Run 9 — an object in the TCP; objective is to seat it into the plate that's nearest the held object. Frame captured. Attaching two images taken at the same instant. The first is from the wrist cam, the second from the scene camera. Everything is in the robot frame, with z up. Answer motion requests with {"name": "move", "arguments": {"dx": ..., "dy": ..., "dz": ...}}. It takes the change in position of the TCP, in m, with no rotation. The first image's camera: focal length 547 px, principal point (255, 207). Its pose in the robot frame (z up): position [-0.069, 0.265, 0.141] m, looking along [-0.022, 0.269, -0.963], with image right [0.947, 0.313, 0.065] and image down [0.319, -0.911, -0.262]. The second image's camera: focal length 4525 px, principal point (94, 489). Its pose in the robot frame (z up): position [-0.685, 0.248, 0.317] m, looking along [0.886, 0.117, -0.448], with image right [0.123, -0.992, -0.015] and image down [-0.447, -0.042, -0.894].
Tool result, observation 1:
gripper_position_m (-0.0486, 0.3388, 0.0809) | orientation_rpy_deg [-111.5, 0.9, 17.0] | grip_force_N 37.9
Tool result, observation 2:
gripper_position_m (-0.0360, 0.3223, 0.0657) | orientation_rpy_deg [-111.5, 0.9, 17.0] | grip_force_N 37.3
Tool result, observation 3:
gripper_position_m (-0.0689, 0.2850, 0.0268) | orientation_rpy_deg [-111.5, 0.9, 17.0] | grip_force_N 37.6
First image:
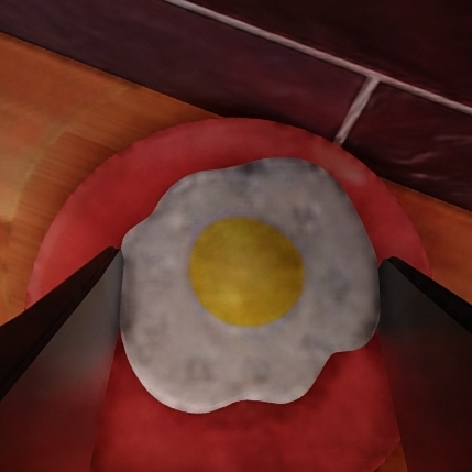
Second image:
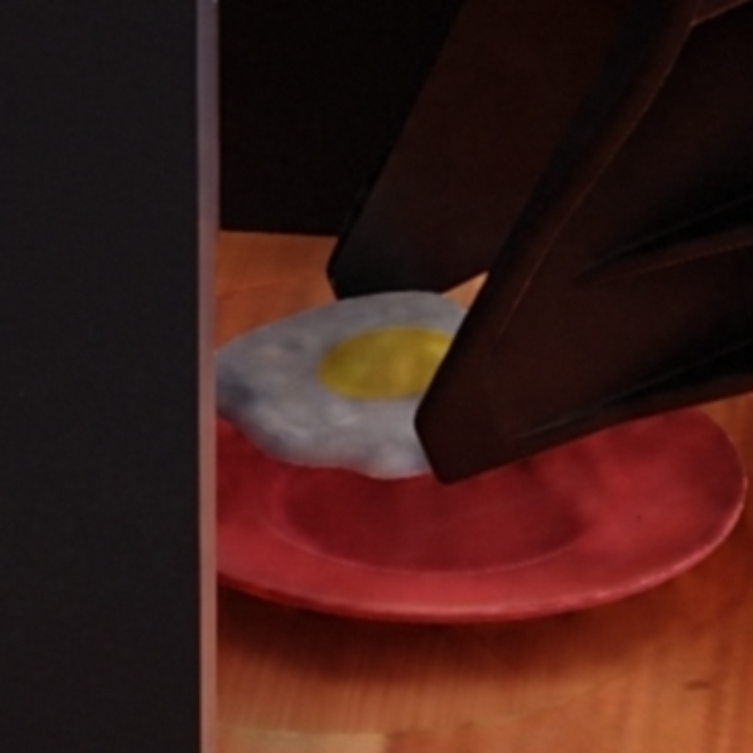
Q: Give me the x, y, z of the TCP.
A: (-0.0689, 0.2850, 0.0268)

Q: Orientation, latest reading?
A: [-111.5, 0.9, 17.0]
